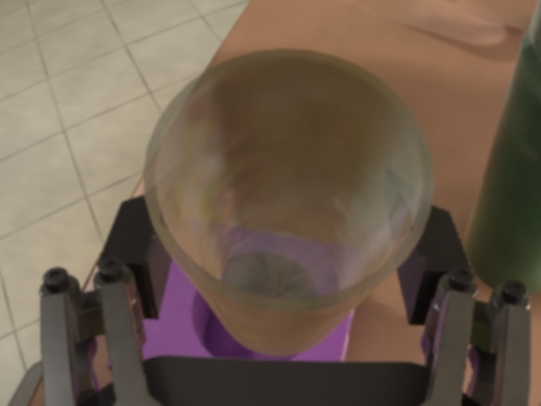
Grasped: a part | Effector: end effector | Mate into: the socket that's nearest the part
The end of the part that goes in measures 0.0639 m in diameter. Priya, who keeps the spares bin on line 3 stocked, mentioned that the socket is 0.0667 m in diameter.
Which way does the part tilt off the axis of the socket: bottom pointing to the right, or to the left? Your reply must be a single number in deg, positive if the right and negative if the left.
-2
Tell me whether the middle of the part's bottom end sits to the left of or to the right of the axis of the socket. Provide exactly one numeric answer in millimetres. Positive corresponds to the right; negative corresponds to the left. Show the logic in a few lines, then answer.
Bottom at (279, 291), socket at (255, 308)
Gap along the axis ≈ 20.3 mm
Pushed straight in, it lands at (281, 309)
Its miss has a component of 25.4 px to the right
Scale that way ≈ 1.96 px/mm
Offset = 25.4 / 1.96 = 13.0 mm
Answer: 13.0
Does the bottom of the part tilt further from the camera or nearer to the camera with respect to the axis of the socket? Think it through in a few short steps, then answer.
If it were straight, the part would be seen about 26° from end-on
It's seen about 13° from end-on
Its top leans 26 - 13 = 13° nearer to the camera, so its bottom points further from the camera
Answer: further
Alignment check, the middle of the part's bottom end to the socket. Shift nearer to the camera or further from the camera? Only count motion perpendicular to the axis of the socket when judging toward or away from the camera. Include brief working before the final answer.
Bottom at (279, 291), socket at (255, 308)
Gap along the axis ≈ 20.3 mm
Pushed straight in, it lands at (281, 309)
Its miss has a component of 5.9 px nearer to the camera
Scale that way ≈ 1.77 px/mm
Offset = 5.9 / 1.77 = 3.3 mm
Answer: further
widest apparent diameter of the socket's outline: 130 px
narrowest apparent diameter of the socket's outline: 117 px
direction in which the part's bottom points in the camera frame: [-0.05, 0.36, 0.93]
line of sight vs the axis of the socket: 25°
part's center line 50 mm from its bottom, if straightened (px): (272, 236)
